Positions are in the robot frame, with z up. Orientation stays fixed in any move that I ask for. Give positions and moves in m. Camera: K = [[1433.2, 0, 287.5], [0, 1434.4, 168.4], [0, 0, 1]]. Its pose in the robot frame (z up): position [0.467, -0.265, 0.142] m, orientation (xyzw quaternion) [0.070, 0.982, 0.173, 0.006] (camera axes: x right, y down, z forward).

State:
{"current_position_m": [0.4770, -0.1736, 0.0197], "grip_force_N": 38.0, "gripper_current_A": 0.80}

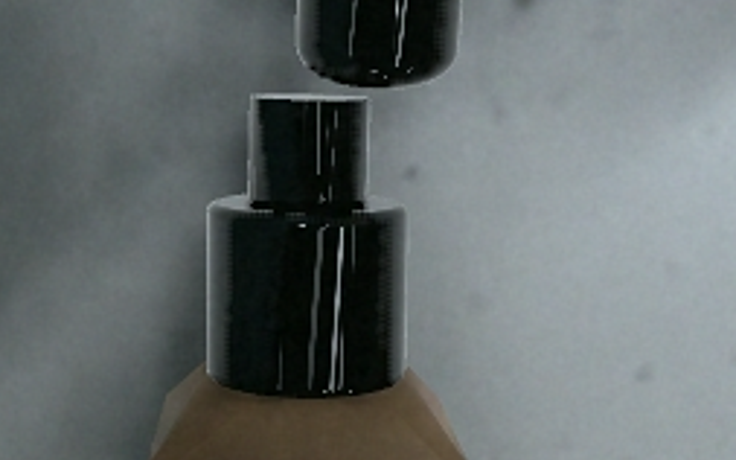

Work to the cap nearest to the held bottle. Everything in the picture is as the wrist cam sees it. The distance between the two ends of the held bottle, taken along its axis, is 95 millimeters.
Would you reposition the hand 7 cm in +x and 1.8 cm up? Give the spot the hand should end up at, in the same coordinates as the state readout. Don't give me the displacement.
[0.5470, -0.1736, 0.0377]
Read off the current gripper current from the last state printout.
0.80 A
